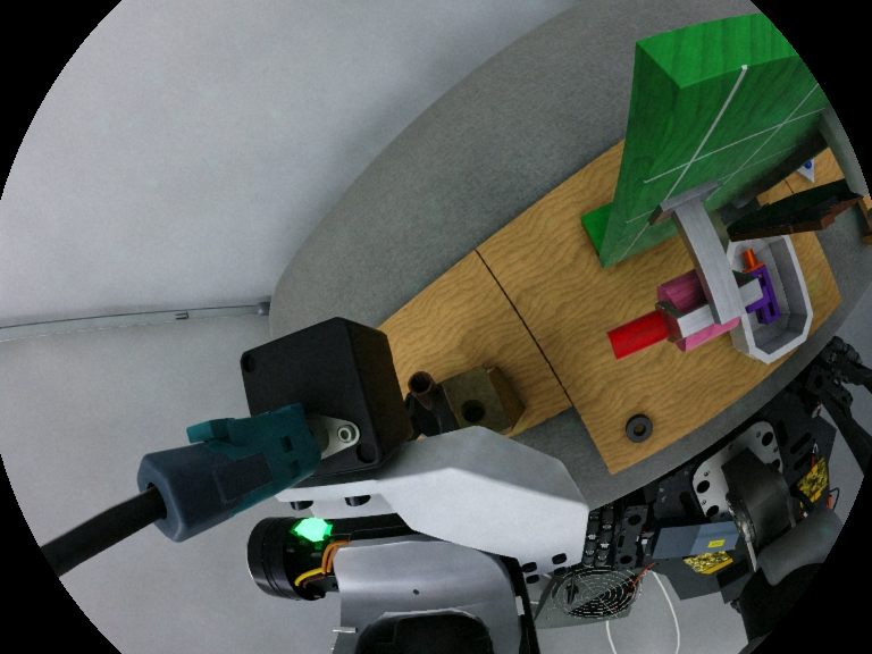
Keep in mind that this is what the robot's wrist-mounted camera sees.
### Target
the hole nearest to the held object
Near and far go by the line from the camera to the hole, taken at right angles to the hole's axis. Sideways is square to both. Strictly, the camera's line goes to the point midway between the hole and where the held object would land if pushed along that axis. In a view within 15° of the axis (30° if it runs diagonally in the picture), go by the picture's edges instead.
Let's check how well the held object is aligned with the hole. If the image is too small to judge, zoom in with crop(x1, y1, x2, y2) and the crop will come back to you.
crop(370, 330, 510, 470)
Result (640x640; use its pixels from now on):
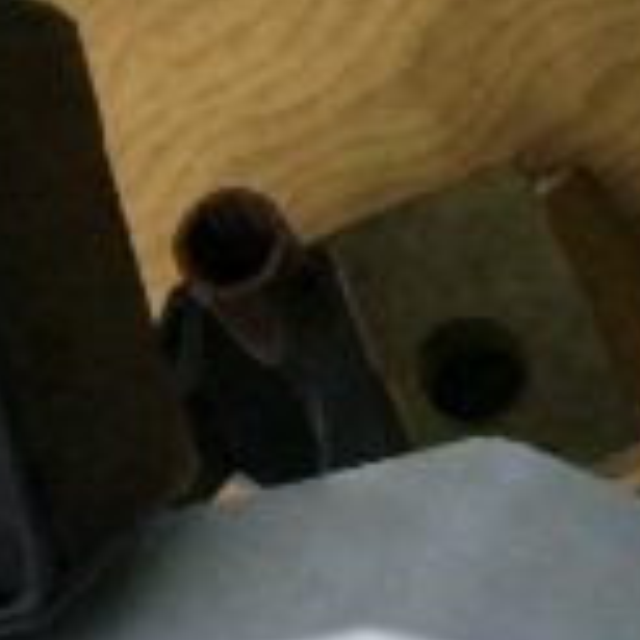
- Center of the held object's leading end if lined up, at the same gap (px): (465, 347)
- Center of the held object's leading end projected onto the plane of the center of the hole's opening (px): (303, 339)
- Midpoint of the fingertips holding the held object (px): (253, 267)
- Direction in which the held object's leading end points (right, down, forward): [0.24, 0.52, 0.82]
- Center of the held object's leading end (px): (287, 317)
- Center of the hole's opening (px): (472, 368)
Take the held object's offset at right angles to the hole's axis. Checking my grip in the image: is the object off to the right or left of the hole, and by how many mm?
Left, 20.1 mm
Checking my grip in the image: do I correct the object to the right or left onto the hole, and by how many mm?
Right, 20.1 mm
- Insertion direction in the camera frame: [0.19, 0.49, 0.85]
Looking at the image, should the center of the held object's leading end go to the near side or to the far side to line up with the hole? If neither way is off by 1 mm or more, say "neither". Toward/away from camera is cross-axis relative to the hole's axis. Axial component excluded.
Near side
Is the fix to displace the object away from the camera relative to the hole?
No
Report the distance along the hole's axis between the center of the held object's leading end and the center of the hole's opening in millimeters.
Hard to tell when looking along the axis: roughly 6 to 29 mm. A side view would help.
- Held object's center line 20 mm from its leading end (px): (250, 269)
